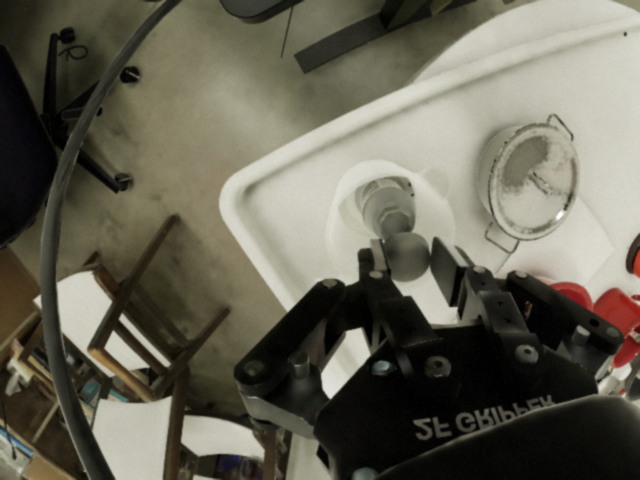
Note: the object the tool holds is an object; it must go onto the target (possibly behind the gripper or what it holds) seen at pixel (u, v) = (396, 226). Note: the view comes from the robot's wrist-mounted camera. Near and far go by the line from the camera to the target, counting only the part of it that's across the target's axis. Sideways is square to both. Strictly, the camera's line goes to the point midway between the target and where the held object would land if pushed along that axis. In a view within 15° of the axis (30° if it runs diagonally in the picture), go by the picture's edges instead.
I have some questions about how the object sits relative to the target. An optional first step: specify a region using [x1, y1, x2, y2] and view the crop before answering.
[330, 190, 460, 320]
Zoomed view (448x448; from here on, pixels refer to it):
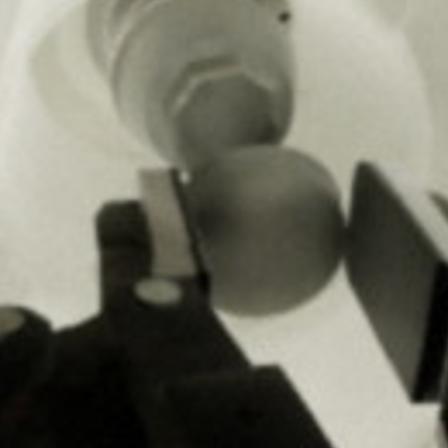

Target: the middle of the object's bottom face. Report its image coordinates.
[255, 222]

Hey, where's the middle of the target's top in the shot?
[228, 125]

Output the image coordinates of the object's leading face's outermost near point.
[222, 154]

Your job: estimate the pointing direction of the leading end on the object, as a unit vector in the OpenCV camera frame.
[0.04, -0.54, 0.84]

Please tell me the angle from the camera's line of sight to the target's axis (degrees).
25

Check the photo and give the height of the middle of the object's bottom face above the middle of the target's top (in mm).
29.1

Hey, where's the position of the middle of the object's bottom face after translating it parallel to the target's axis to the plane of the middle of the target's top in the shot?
[223, 151]

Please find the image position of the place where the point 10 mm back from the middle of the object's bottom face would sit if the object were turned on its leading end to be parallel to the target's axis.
[268, 251]

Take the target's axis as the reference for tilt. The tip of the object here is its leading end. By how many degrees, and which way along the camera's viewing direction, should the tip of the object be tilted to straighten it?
7° away from the camera

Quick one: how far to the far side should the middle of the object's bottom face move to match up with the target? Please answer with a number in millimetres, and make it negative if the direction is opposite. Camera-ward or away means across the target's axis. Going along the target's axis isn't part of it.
-4.6
